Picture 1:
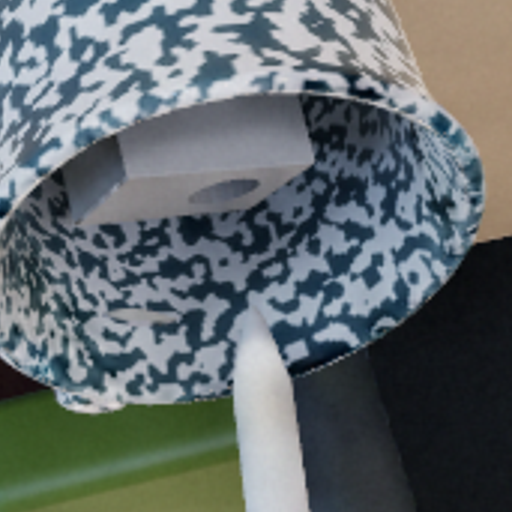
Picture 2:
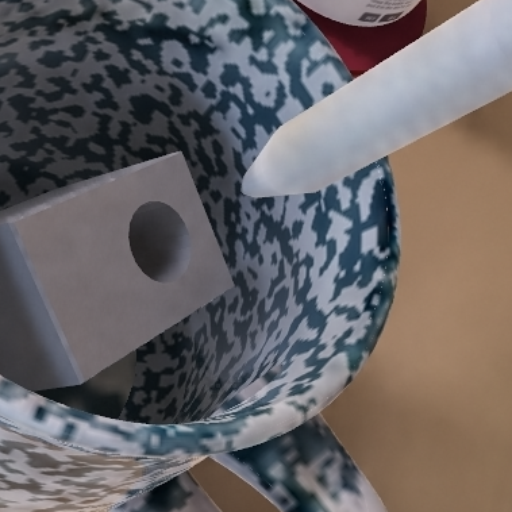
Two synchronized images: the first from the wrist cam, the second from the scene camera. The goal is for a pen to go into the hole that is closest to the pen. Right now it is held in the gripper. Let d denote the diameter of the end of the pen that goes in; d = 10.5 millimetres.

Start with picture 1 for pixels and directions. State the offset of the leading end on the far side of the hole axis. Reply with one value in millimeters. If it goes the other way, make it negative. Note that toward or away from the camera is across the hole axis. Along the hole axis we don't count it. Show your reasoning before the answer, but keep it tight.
Picture 1: leading end at (251, 306), hole at (223, 191)
Picture 2: leading end at (244, 190), hole at (161, 241)
Let g be the gap along the axis, d the offset away from picture 1's camera, and s the offset to the right in picture 1
s ≈ 0.0 mm
In picture 1 it looks 21.8 mm out along the axis: 0.97 g + 0.26 d = 21.8
In picture 2 it looks -4.7 mm across the axis (down is positive): 0.75 d - 0.66 s = -4.7
Solving: g = 24.2 mm, d = -6.3 mm
Answer: -6.3
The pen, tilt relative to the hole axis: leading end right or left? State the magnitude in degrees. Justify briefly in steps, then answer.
Leading end at (251, 306)
30 mm back along its center line: (271, 459)
If it were straight, that would be at (291, 465)
The difference has a component of 18.0 px left
At about 5.68 px/mm, that's 18.0 / 5.68 = 3.2 mm
Its back end leans asin(3.2 / 30) = 6° that way, so its leading end points right
Answer: 6° right
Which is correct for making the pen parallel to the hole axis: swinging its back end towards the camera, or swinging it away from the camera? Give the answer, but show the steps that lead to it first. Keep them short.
If it were straight, the pen would be seen about 80° from end-on
It's seen about 64° from end-on
Its back end leans 80 - 64 = 16° towards the camera, so its leading end points away from the camera
Answer: Away
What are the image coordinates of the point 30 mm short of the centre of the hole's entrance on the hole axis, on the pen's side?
(260, 340)
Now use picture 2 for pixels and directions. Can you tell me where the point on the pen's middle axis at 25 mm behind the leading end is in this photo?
(338, 136)
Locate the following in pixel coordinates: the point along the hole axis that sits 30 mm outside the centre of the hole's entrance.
(296, 209)
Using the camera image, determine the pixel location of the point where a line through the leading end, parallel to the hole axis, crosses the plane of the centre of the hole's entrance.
(136, 219)
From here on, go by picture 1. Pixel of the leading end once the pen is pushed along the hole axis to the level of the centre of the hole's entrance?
(221, 183)
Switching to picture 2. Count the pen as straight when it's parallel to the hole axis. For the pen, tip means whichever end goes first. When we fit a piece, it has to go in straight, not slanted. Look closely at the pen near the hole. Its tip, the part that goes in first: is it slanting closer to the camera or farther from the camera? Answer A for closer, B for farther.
B
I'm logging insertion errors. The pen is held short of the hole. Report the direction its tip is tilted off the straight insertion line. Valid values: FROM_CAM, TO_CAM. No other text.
FROM_CAM
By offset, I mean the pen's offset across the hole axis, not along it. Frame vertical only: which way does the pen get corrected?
Toward the bottom
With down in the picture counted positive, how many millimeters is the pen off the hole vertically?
-4.8 mm
